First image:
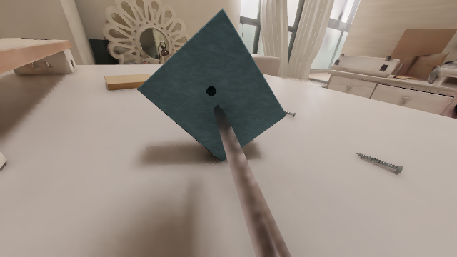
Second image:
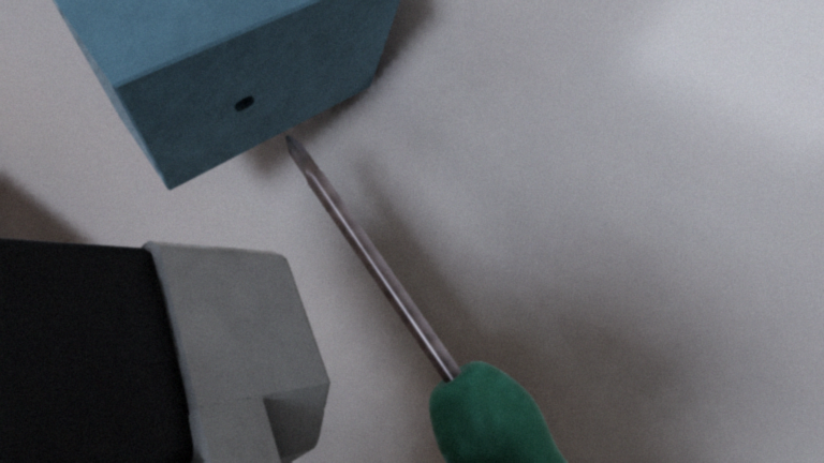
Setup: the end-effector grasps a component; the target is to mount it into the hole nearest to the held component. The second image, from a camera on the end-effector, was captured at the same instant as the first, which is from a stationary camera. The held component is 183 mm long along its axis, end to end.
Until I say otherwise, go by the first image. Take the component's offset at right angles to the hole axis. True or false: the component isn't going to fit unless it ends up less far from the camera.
True
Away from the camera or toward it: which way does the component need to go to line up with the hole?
toward
